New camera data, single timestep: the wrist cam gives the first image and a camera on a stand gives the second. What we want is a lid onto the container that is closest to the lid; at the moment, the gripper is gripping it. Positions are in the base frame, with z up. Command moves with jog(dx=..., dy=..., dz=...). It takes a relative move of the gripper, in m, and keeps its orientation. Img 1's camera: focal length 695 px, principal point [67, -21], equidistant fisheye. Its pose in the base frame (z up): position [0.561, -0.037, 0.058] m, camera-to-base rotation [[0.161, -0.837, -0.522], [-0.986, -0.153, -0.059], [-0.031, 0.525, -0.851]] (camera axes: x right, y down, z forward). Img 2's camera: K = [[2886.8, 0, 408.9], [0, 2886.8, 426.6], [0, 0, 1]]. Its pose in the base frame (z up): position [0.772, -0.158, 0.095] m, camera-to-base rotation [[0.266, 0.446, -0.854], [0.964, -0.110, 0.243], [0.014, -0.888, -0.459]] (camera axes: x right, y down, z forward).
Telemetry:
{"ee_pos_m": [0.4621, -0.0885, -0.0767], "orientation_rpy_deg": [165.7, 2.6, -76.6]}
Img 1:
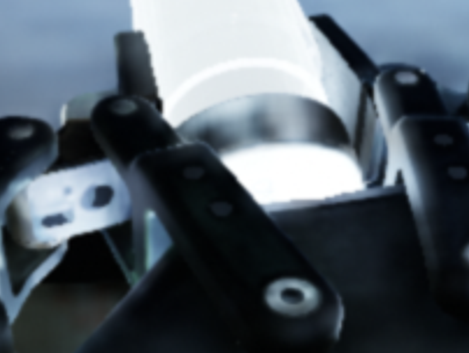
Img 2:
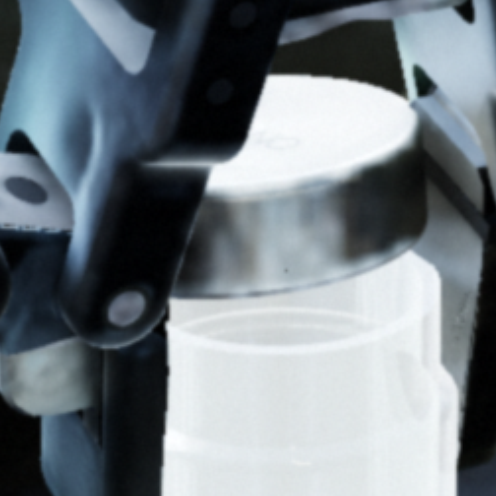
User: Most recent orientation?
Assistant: [165.7, 2.6, -76.6]

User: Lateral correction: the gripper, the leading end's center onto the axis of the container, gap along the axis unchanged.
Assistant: jog(dx=0.0058, dy=0.0029, dz=0.0000)
